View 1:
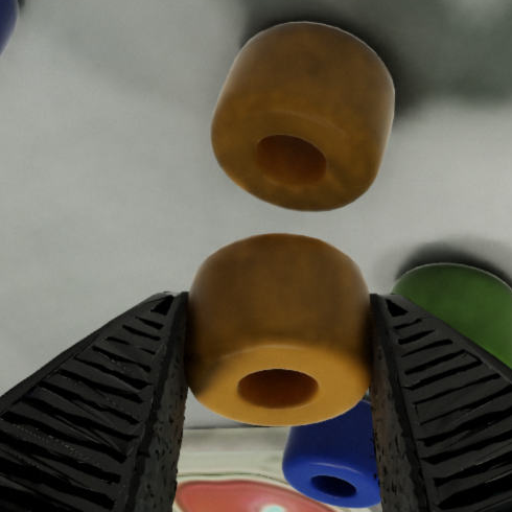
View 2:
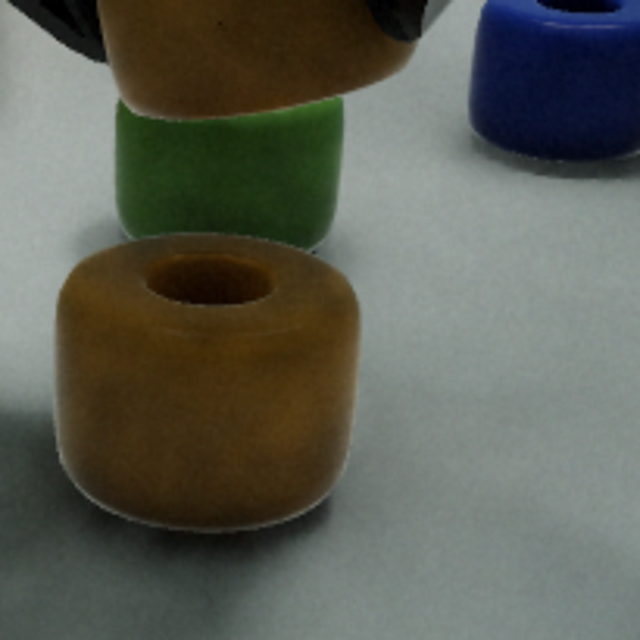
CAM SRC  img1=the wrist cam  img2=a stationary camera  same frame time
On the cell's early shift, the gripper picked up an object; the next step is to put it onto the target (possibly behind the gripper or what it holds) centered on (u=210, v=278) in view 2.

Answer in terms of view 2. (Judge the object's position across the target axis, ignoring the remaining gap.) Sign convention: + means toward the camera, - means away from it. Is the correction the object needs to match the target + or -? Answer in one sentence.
The correction is +.

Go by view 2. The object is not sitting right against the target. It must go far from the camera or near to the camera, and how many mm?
Near to the camera, by 11 mm.

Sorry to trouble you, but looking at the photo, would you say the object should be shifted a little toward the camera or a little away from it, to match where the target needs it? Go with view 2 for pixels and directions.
toward

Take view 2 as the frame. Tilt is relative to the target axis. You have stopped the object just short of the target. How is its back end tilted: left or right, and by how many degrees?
Left, 12°

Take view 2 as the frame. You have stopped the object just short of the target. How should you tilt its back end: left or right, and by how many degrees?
Right, 12°

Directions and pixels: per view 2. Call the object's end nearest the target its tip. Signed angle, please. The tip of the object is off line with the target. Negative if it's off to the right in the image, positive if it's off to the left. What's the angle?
-12°

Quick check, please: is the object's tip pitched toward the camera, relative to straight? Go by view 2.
Yes

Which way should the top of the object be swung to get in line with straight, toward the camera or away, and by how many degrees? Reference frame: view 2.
Toward the camera, 7°

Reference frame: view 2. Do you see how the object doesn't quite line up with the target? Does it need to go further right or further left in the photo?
It needs to go further left.

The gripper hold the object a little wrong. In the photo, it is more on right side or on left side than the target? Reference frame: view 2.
Right side
